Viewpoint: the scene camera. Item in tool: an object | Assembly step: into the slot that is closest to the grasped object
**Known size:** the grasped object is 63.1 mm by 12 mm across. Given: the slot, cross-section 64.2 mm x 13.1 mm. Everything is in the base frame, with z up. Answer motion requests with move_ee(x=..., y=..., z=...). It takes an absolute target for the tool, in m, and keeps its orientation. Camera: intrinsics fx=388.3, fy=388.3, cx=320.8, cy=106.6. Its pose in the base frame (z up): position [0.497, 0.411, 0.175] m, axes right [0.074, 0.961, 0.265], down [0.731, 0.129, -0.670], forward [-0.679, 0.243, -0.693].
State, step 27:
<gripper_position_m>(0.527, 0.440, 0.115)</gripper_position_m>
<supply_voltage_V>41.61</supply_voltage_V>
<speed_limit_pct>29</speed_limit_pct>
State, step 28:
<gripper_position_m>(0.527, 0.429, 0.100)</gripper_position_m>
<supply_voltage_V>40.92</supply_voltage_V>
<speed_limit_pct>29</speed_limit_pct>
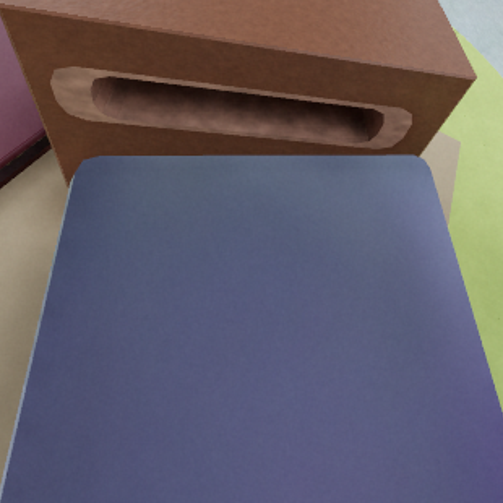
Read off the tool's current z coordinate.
0.100 m
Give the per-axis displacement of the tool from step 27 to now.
(0.000, -0.011, -0.015)
